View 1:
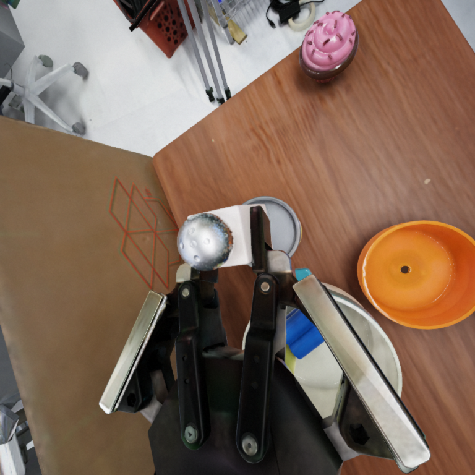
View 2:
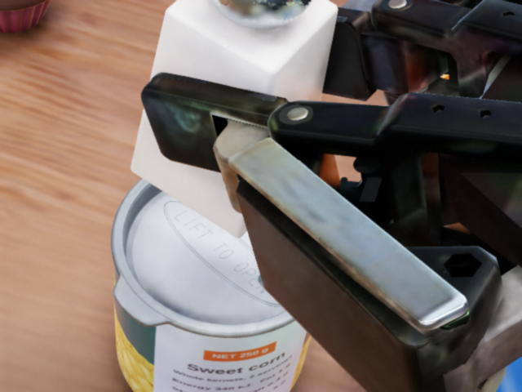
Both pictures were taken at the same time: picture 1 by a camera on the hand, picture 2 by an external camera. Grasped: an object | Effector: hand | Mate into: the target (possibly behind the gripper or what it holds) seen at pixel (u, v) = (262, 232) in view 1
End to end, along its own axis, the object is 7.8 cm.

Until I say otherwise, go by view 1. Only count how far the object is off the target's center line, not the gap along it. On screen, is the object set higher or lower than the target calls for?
higher

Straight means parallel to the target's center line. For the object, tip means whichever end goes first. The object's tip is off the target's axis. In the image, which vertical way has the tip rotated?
Up

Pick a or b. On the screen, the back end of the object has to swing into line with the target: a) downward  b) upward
b

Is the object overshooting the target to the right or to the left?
left

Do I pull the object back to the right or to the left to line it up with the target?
right

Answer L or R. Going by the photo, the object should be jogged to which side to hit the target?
R
